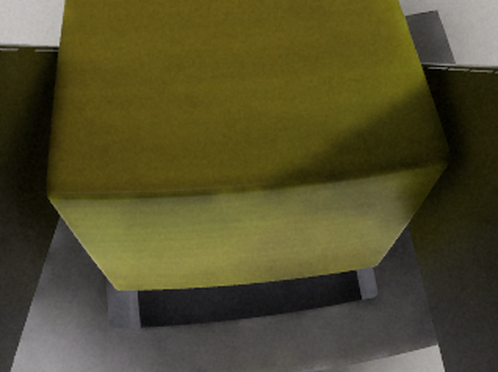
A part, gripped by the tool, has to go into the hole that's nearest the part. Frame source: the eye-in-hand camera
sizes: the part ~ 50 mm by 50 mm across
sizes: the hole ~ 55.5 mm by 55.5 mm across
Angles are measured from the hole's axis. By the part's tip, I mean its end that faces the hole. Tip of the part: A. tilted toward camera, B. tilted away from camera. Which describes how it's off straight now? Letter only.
A
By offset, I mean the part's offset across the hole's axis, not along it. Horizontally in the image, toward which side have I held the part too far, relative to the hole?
The right.
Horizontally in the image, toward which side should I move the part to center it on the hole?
The left.
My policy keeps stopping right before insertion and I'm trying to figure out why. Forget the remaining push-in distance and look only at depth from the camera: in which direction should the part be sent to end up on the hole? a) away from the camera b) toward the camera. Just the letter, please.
b
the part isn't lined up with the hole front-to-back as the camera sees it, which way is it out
back, away from the camera
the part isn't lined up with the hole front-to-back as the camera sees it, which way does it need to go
forward, toward the camera
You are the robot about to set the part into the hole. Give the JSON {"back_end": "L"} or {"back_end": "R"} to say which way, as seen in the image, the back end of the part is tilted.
{"back_end": "R"}
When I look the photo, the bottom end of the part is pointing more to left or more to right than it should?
left
